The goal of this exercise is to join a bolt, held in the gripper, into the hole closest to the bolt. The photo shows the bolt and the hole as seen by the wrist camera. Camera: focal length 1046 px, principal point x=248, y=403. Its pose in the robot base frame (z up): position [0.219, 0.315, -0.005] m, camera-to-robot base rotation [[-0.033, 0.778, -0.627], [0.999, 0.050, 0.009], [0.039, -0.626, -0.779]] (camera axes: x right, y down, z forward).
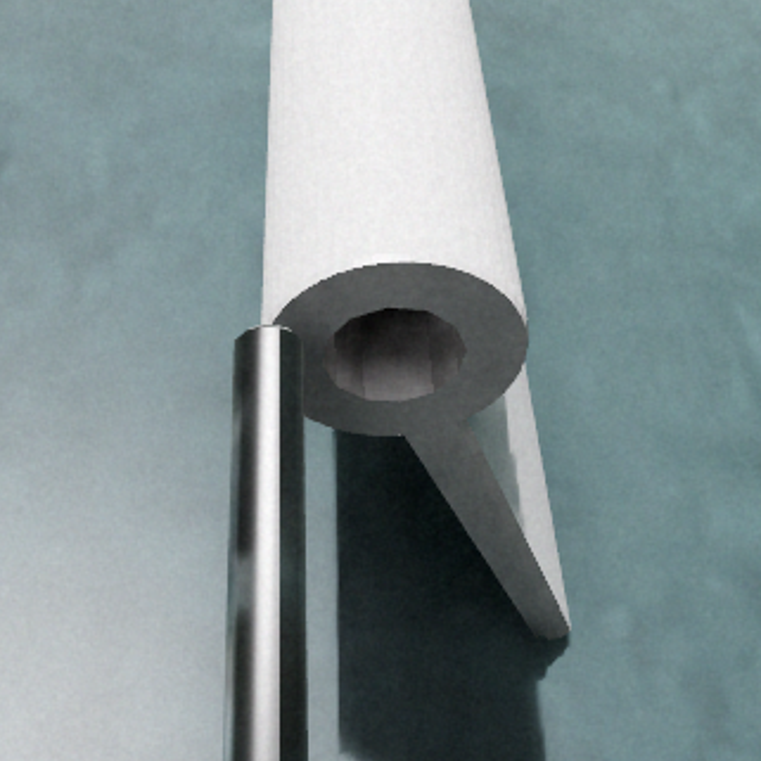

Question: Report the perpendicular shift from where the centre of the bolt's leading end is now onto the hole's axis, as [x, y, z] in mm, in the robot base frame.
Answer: [0.0, 8.8, -5.7]
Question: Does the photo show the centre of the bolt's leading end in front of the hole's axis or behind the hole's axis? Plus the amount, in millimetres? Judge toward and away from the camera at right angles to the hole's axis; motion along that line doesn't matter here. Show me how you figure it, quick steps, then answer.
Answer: Leading end at x=268, y=339, hole at x=393, y=357
Gap along the axis ≈ 4.1 mm
Pushed straight in, it lands at x=269, y=291
Its miss has a component of 69.1 px toward the viewer
Scale that way ≈ 10.34 px/mm
Offset = 69.1 / 10.34 = 6.7 mm
=> 6.7 mm in front
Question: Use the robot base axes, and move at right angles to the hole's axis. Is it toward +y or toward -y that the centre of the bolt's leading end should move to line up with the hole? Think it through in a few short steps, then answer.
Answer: Move to the right ≈ 8.1 mm, along [0.00, 0.99, 0.12]
Move away from the viewer ≈ 6.7 mm, along [0.00, 0.12, -0.99]
y: 8.1 × 0.99 + 6.7 × 0.12 = 8.8 mm
=> +y
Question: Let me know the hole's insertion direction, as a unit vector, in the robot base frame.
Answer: [-1.00, 0.00, 0.00]
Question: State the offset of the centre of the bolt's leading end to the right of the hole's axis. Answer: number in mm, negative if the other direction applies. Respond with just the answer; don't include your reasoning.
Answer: -8.1
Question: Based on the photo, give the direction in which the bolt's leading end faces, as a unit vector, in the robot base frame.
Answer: [-0.99, -0.02, 0.17]
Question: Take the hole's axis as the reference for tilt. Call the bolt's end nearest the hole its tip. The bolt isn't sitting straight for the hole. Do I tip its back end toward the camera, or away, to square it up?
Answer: Toward
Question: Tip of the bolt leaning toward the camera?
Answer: Yes
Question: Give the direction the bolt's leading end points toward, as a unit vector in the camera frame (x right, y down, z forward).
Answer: [0.02, -0.87, 0.48]
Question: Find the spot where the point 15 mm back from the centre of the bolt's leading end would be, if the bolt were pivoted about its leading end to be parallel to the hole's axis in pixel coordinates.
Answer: x=262, y=550
